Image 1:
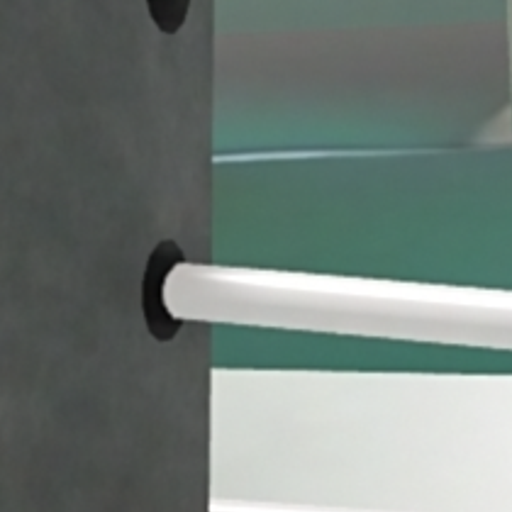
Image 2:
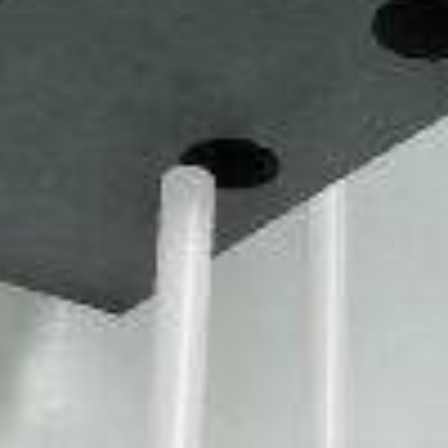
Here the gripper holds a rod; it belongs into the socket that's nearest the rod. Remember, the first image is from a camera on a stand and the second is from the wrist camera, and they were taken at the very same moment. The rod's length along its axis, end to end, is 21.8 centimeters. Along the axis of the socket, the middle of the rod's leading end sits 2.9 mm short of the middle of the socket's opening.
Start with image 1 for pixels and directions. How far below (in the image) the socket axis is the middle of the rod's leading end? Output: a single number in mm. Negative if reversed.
-0.1
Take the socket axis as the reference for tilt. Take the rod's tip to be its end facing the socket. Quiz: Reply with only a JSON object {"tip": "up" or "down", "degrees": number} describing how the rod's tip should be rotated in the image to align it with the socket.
{"tip": "down", "degrees": 3}
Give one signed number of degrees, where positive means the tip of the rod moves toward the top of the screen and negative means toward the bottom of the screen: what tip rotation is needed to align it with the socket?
-3
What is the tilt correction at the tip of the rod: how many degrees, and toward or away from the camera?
2° away from the camera
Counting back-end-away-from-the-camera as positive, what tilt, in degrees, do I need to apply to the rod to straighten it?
-2 degrees
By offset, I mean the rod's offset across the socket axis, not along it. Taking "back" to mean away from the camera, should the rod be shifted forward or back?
back
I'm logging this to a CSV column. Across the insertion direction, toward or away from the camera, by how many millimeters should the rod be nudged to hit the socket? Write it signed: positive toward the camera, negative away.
-4.7
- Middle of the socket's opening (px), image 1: [166, 290]
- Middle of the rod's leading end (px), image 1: [171, 289]
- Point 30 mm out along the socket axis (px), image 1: [489, 303]
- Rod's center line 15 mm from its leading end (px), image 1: [337, 304]
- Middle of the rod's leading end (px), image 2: [188, 173]
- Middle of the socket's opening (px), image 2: [230, 164]
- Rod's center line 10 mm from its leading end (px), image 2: [182, 277]
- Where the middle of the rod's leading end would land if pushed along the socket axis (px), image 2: [190, 146]
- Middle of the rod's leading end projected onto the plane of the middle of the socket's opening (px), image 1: [141, 288]
